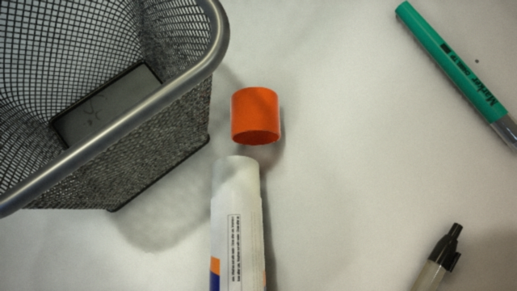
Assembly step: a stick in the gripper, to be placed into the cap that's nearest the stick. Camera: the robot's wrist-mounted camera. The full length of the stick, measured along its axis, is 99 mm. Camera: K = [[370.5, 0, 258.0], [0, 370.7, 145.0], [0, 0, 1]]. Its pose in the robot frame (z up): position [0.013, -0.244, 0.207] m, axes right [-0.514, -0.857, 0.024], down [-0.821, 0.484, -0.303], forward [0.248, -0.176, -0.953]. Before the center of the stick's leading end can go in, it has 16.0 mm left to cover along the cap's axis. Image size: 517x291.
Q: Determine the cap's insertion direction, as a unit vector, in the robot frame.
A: [0.88, -0.48, 0.00]
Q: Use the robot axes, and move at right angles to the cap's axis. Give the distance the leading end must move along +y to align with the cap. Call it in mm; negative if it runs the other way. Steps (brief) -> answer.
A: Move right ≈ 11.3 mm, along [-0.48, -0.88, 0.00]
Move to the far side ≈ 1.1 mm, along [0.00, 0.00, -1.00]
y: 11.3 × -0.88 + 1.1 × 0.0 = -9.9 mm
Answer: -9.9
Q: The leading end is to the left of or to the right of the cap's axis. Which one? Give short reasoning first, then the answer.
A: Leading end at (235, 166), cap at (255, 138)
Gap along the axis ≈ 16.0 mm
Pushed straight in, it lands at (235, 138)
Its miss has a component of 20.6 px left
Scale that way ≈ 1.83 px/mm
Offset = 20.6 / 1.83 = 11.3 mm
Answer: left
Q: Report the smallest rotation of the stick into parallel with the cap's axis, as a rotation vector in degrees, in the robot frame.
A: [-6, -11, 0]
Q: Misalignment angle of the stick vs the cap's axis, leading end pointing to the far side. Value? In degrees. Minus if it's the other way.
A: 12
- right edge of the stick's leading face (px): (258, 165)
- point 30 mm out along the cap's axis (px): (257, 192)
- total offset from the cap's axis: 11.3 mm
